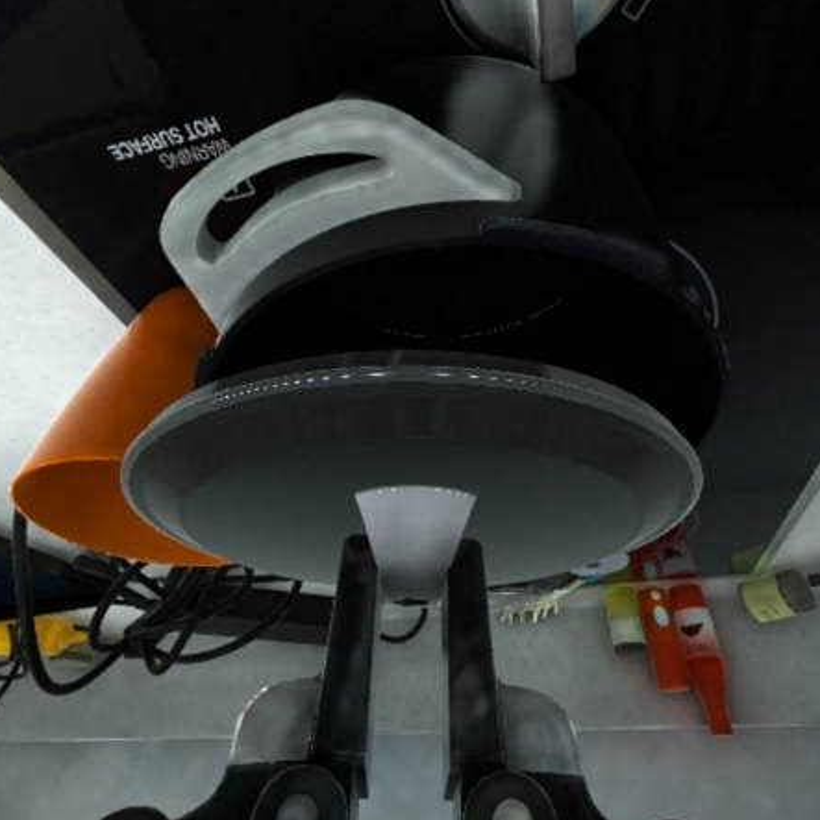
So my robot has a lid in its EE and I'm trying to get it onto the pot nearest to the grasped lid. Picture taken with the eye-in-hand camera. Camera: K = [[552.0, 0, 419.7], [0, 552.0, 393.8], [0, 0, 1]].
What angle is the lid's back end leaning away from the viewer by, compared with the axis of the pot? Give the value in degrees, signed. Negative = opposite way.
5

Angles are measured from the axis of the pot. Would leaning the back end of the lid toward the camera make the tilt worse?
No

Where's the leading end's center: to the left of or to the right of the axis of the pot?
left

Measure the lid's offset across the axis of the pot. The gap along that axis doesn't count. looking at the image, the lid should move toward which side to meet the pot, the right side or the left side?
the right side

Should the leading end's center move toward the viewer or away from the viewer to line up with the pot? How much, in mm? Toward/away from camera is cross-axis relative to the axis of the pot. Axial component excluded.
toward, 0.4 mm

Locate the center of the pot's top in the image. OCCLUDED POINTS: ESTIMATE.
[459, 440]

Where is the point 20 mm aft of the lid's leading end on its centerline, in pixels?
[412, 597]

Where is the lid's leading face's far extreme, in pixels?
[420, 567]

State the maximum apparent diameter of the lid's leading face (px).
550 px

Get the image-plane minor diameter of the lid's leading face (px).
217 px

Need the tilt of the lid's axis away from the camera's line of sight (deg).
69°

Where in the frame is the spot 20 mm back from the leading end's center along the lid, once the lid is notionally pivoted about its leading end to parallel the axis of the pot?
[411, 595]

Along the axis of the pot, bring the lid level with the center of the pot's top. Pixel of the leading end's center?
[414, 442]
